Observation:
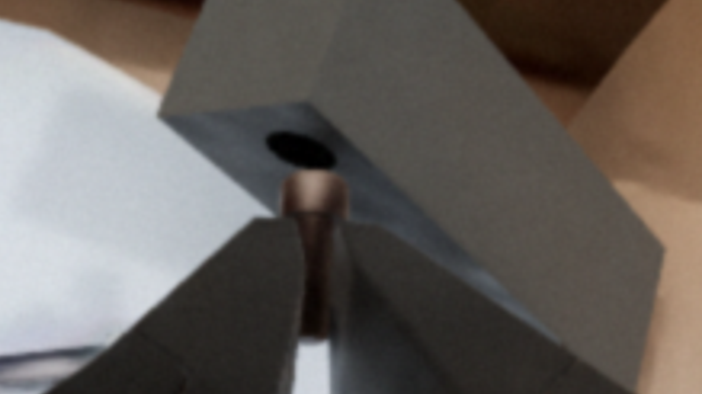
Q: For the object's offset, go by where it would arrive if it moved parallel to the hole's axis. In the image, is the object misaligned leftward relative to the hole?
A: No
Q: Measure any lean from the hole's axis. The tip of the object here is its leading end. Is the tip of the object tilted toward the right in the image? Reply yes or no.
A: no
